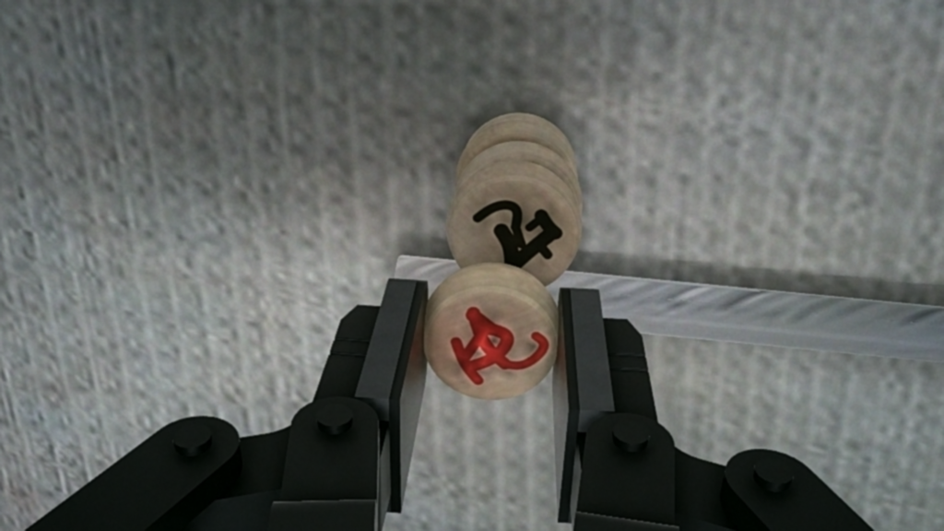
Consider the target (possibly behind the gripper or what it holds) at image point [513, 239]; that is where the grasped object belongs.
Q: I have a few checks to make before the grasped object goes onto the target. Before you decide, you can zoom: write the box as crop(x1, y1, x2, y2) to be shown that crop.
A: crop(300, 60, 770, 530)
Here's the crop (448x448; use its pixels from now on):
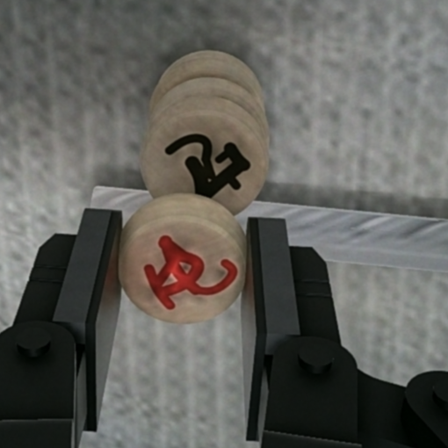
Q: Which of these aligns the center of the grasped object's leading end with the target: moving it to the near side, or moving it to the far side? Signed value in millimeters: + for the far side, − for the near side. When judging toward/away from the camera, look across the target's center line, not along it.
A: -14
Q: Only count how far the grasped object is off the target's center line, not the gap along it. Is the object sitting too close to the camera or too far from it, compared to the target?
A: Too far
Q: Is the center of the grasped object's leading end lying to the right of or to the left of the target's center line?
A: Left
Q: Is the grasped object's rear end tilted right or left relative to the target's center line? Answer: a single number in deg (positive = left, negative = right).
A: 0
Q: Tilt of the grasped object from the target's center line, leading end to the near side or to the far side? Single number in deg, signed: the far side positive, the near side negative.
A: -4
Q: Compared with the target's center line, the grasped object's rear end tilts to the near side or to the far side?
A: Far side
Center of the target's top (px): (203, 170)
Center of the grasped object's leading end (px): (183, 243)
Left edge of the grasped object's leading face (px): (122, 239)
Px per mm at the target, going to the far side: 4.8
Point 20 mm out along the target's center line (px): (200, 215)
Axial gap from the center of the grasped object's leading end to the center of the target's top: 4 mm
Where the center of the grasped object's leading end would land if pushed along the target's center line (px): (184, 235)
